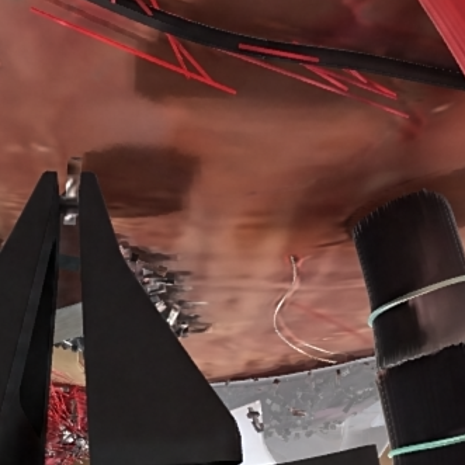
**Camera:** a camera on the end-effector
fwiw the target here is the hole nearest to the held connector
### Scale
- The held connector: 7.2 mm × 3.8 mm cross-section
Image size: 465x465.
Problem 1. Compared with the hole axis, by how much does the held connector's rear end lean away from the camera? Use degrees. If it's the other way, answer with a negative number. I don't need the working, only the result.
+18
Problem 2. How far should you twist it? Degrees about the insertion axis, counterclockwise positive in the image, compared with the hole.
-6
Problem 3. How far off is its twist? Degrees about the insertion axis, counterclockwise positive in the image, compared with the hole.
+6
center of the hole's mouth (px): [65, 262]
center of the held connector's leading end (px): [69, 222]
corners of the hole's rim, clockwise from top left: [52, 252], [80, 257], [78, 272], [49, 266]
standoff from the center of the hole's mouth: 23.0 mm
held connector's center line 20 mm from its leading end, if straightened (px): [75, 178]
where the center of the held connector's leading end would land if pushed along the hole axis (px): [64, 262]
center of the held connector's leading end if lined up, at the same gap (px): [70, 222]
